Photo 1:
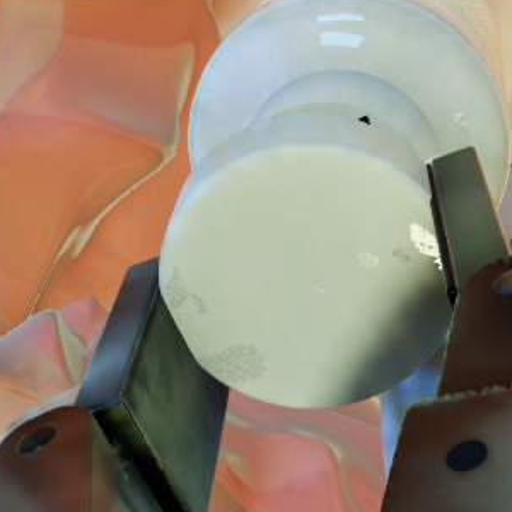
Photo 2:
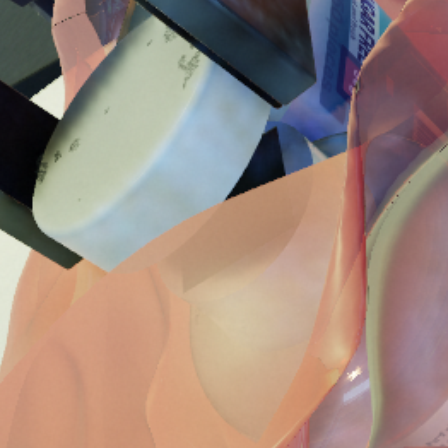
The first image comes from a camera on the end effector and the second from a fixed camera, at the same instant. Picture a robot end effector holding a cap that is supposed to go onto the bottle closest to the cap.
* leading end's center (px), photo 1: (312, 247)
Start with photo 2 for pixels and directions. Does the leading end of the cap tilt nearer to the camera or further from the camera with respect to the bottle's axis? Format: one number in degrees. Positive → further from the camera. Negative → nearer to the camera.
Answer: -7
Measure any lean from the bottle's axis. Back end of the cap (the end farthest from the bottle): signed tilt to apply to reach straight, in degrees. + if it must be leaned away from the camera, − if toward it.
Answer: -7°
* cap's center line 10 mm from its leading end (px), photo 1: (310, 281)
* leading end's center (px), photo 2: (176, 151)
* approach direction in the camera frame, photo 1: [0.10, -0.41, 0.91]
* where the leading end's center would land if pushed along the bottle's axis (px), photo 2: (236, 197)
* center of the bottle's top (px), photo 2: (231, 206)
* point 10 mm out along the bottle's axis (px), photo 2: (188, 173)
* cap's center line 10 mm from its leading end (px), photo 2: (125, 114)
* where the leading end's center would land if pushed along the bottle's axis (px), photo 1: (326, 211)
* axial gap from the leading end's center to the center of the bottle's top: 14 mm
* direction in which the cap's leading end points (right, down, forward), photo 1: [-0.02, -0.45, 0.89]
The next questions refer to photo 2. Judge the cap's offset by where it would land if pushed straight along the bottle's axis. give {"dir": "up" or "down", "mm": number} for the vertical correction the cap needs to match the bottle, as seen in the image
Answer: {"dir": "down", "mm": 2}
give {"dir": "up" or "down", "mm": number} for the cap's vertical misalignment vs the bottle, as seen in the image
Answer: {"dir": "up", "mm": 2}
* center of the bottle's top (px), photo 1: (329, 202)
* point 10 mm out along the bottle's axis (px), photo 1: (320, 227)
